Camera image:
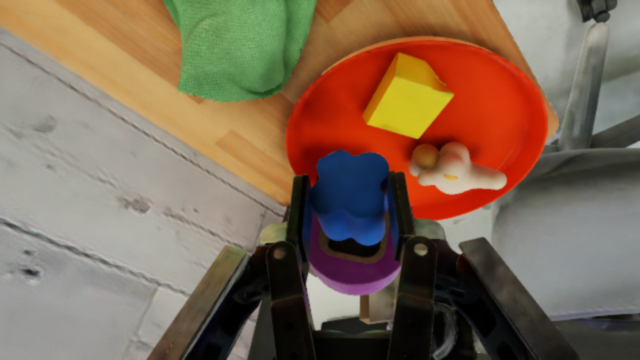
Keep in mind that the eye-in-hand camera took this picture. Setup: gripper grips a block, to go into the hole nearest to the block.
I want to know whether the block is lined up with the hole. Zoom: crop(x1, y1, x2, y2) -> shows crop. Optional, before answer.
crop(280, 140, 430, 290)
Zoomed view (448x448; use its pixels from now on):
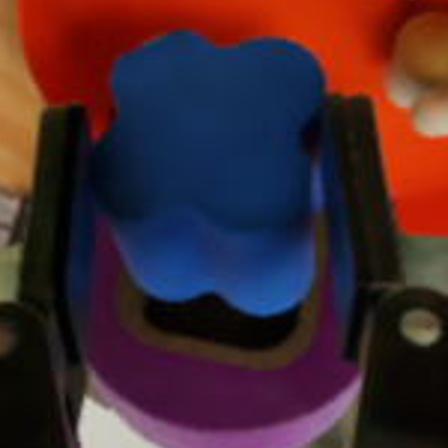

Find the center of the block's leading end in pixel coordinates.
[226, 220]

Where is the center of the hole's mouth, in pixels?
[223, 261]

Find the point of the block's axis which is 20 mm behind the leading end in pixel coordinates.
[217, 176]

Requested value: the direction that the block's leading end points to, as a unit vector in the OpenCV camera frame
[0.18, 0.48, 0.86]

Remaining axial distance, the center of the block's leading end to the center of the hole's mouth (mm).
32.5 mm

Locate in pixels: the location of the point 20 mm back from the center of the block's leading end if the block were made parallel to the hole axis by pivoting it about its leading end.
[226, 177]

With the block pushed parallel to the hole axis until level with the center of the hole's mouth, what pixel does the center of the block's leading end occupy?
[227, 277]

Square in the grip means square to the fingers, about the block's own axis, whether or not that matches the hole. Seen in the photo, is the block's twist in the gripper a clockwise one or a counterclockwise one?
It's a clockwise twist.

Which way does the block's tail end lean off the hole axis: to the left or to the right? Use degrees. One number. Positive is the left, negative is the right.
4

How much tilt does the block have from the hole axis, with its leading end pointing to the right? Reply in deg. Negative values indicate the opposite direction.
4

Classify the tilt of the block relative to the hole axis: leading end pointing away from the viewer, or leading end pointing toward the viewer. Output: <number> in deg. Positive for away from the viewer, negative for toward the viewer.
0

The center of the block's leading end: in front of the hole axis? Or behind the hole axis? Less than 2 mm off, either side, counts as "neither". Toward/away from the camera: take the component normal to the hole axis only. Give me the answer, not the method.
in front

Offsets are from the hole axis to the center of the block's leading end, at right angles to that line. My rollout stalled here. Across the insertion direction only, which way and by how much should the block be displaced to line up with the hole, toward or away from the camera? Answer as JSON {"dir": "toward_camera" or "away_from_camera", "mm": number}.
{"dir": "away_from_camera", "mm": 3.6}
